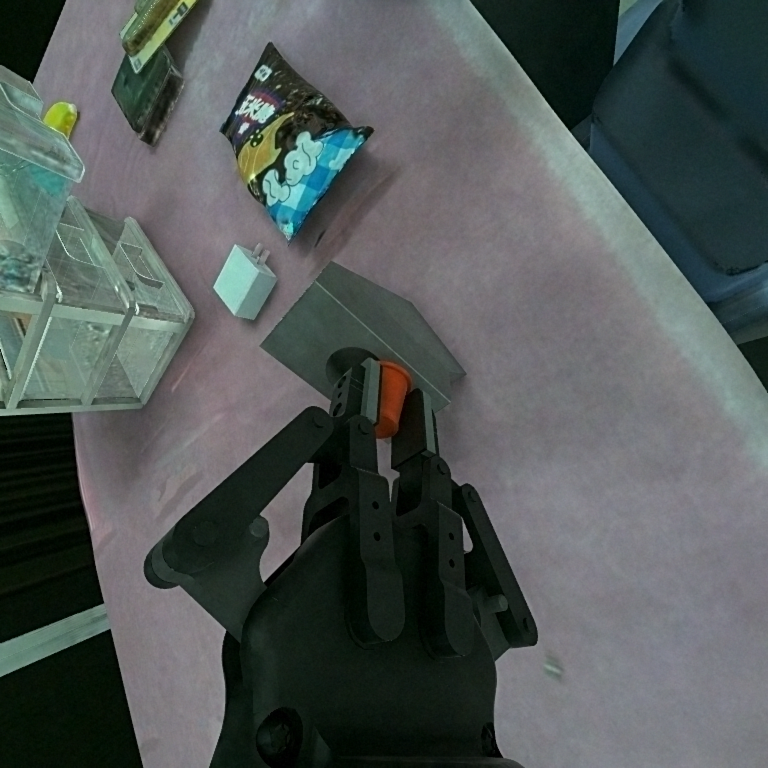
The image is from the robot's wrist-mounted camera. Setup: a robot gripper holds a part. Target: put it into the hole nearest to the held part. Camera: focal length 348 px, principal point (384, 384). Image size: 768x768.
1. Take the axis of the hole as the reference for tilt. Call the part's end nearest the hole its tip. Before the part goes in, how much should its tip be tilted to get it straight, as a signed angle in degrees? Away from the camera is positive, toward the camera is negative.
+13°

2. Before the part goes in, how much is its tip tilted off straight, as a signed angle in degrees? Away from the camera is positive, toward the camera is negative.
-13°

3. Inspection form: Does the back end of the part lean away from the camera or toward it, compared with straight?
The back end leans 13° away from the camera.

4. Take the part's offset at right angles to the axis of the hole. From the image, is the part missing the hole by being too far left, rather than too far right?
No

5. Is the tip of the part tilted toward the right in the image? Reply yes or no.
no

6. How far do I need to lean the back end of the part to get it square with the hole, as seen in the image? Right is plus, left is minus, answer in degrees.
-3°

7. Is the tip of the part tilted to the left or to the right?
The tip is tilted to the left.

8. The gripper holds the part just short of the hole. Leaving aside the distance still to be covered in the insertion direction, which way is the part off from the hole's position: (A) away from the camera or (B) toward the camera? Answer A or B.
B

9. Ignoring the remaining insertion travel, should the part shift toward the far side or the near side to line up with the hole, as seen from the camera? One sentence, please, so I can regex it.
It should shift toward the far side.
